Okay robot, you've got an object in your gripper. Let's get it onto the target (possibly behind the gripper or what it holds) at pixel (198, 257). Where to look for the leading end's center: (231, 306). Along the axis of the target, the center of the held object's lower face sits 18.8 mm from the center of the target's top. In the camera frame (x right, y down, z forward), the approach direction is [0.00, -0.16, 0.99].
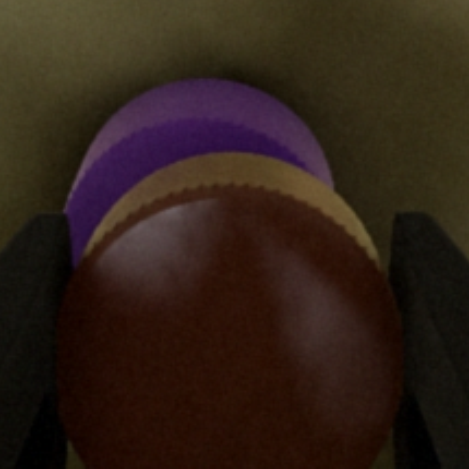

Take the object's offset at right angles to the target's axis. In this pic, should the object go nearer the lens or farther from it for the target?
Farther

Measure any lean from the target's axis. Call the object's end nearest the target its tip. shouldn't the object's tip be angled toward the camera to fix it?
yes

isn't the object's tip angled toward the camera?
no

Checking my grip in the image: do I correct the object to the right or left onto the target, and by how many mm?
Left, 3.7 mm

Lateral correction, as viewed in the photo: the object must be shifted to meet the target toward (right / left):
Left

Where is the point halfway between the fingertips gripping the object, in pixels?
(231, 264)

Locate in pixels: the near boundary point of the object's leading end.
(245, 151)

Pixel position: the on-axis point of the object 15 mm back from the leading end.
(228, 357)

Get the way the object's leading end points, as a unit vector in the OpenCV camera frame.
[-0.01, 0.01, 1.00]

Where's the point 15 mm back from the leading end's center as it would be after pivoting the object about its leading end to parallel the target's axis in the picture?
(226, 388)

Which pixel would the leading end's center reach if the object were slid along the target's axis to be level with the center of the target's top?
(235, 229)
